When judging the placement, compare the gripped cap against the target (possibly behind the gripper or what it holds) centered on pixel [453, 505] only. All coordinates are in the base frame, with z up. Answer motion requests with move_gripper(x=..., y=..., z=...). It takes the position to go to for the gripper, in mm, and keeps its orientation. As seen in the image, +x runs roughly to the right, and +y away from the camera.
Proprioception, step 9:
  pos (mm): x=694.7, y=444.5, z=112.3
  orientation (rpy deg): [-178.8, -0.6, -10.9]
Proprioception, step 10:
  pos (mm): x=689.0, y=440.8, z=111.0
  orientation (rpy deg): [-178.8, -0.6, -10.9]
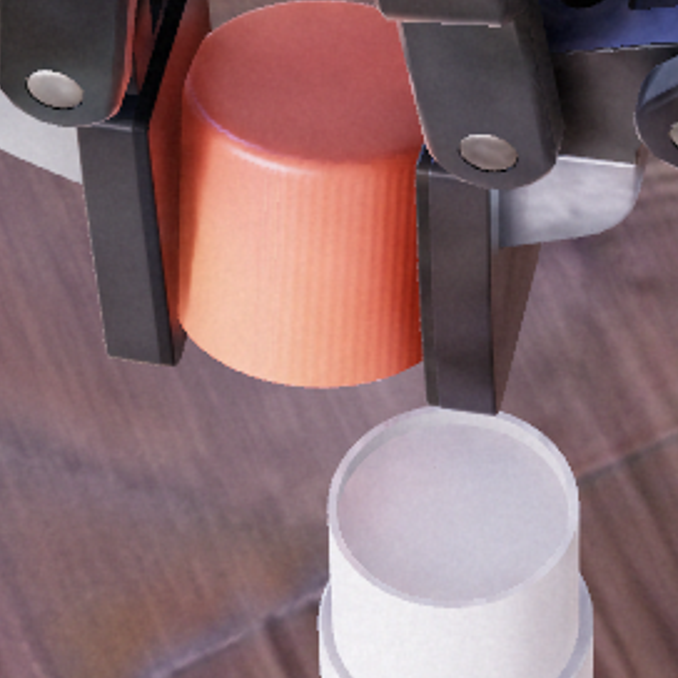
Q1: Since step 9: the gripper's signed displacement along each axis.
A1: x=-5.7, y=-3.7, z=-1.3

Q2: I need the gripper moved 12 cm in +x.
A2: move_gripper(x=809.0, y=440.8, z=111.0)

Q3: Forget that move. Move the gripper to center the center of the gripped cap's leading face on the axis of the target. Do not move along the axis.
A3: move_gripper(x=701.9, y=428.8, z=111.0)

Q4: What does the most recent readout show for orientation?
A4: [-178.8, -0.6, -10.9]
